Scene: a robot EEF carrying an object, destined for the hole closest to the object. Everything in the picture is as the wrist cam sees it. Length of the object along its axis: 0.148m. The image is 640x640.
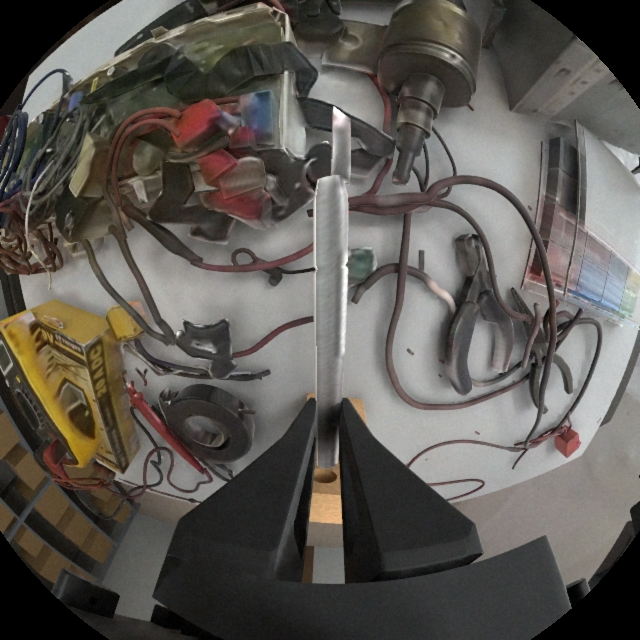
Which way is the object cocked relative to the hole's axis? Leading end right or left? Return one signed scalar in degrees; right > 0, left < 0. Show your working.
Leading end at [326, 465]
50 mm back along its center line: [328, 395]
If it were straight, that would be at [347, 389]
The difference has a component of 16.5 px left
At about 2.53 px/mm, that's 16.5 / 2.53 = 6.5 mm
Its tail end leans asin(6.5 / 50) = 7° that way, so its leading end points right
Final answer: +7
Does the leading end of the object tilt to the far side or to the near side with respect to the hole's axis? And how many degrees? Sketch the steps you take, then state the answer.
If it were straight, the object would be seen about 39° from end-on
It's seen about 33° from end-on
Its tail end leans 39 - 33 = 6° to the near side, so its leading end points to the far side
Final answer: 6° to the far side
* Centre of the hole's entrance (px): [323, 475]
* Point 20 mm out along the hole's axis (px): [329, 452]
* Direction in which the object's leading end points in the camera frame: [0.00, 0.90, 0.43]
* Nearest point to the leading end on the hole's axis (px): [325, 468]
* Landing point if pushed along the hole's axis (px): [324, 472]
